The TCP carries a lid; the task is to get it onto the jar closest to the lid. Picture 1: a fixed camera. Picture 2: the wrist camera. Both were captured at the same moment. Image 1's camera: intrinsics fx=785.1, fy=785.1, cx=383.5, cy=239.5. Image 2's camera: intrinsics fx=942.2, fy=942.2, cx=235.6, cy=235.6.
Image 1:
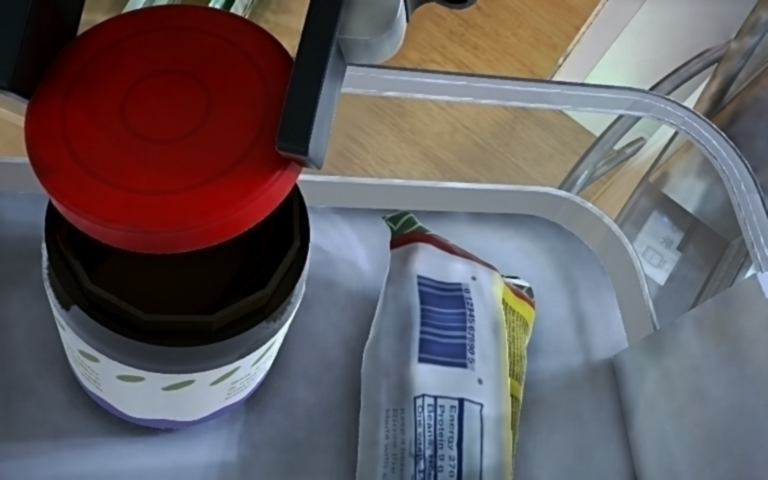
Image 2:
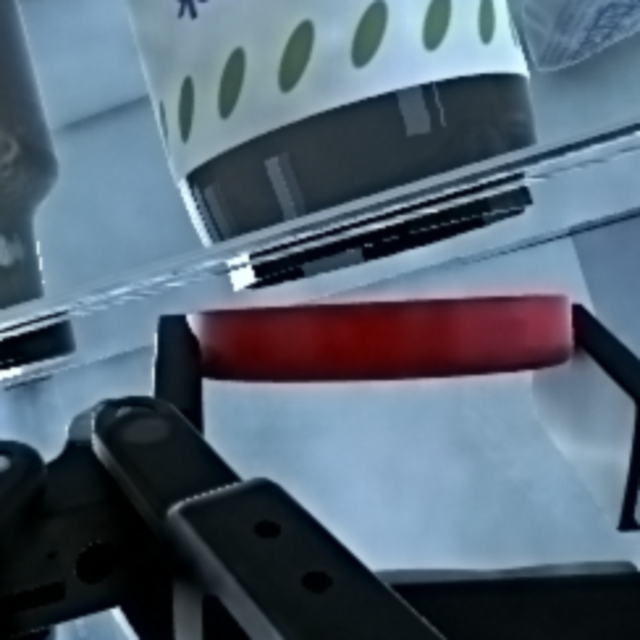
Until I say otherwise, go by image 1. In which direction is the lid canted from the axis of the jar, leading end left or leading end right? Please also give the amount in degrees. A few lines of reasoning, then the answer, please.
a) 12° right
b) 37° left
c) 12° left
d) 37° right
Leading end at [176, 133]
10 mm back along its center line: [167, 108]
If it were straight, that would be at [176, 109]
The difference has a component of 9.5 px left
At about 4.56 px/mm, that's 9.5 / 4.56 = 2.1 mm
Its tail end leans asin(2.1 / 10) = 12° that way, so its leading end points right
So: a
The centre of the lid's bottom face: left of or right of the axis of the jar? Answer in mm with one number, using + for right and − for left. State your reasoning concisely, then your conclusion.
Leading end at [176, 133], jar at [183, 210]
Gap along the axis ≈ 8.9 mm
Pushed straight on, it lands at [176, 153]
Its miss has a component of 8.6 px left
Scale that way ≈ 4.23 px/mm
Offset = 8.6 / 4.23 = 2.0 mm
So: -2.0
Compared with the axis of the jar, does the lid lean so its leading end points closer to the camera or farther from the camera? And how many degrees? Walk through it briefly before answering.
Leading end at [176, 133]
10 mm back along its center line: [167, 108]
If it were straight, that would be at [176, 109]
The difference has a component of 1.2 px farther from the camera
At about 3.67 px/mm, that's 1.2 / 3.67 = 0.3 mm
Its tail end leans asin(0.3 / 10) = 2° that way, so its leading end points closer to the camera
So: closer, 2°
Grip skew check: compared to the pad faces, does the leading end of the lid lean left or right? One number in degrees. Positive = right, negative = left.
-1
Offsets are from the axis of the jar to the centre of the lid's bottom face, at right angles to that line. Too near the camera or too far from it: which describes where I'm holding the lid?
Too far from it.
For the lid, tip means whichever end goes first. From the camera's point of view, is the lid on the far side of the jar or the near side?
The far side
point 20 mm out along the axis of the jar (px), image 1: [184, 168]
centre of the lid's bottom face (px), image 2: [372, 303]
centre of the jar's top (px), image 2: [382, 251]
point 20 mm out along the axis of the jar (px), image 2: [411, 355]
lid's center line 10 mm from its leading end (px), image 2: [376, 361]
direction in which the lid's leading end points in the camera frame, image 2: [-0.05, -1.00, 0.08]
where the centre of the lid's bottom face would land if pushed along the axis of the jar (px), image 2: [359, 253]
